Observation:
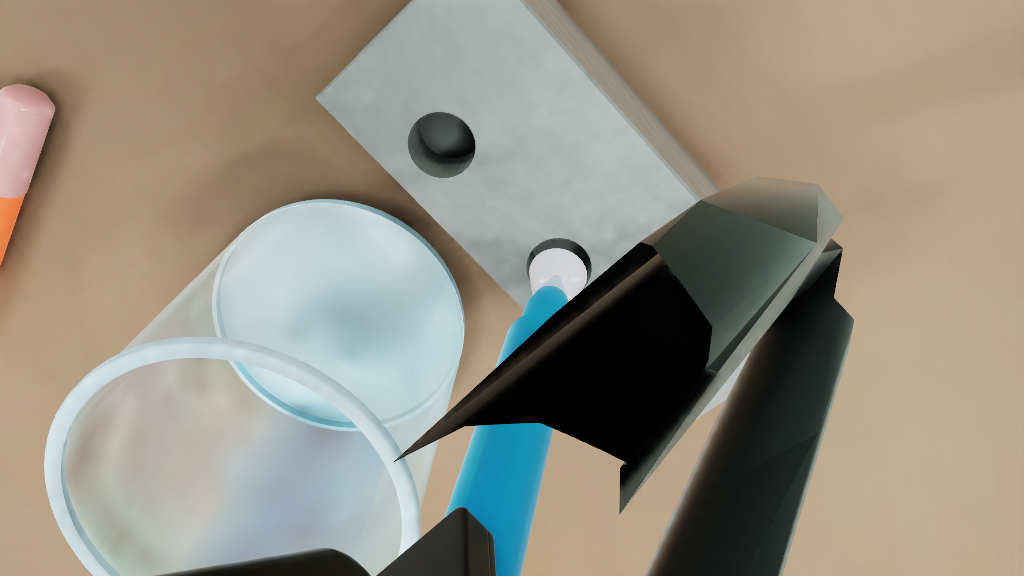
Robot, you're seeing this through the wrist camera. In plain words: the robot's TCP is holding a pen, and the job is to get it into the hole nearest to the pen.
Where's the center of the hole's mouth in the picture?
[558, 268]
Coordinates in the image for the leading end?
[559, 270]
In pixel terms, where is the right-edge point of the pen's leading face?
[585, 275]
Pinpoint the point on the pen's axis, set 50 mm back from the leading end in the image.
[528, 378]
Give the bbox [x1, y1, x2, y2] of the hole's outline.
[526, 238, 591, 297]
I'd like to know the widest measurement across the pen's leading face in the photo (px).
54 px
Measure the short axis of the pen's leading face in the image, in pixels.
47 px
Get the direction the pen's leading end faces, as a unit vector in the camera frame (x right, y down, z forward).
[0.17, -0.48, 0.86]
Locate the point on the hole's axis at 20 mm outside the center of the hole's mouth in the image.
[554, 301]
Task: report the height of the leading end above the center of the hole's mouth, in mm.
2.2 mm
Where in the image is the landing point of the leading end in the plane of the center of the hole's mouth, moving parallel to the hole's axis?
[559, 267]
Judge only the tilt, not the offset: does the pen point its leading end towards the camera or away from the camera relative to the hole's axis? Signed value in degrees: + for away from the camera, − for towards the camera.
-4
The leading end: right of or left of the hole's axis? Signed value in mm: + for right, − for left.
+0.1
